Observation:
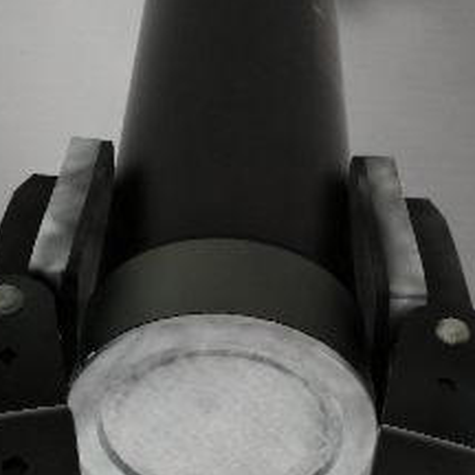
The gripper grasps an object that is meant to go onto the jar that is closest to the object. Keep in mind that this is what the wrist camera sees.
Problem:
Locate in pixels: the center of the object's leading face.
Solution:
(223, 345)
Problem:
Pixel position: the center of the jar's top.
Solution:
(226, 334)
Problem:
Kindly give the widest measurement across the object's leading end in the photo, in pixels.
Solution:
290
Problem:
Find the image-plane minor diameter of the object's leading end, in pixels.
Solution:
200
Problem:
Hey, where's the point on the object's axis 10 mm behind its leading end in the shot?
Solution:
(220, 410)
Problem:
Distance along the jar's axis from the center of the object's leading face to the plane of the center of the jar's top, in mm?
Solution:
5 mm
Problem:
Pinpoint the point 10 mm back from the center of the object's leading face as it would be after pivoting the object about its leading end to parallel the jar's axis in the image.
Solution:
(220, 410)
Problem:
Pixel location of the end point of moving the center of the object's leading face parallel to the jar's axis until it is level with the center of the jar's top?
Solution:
(224, 318)
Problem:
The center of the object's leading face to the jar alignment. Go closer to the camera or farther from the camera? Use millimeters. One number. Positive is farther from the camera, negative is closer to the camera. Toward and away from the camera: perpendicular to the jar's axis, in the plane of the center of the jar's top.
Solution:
+3
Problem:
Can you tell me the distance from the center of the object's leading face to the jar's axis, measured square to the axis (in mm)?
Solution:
3
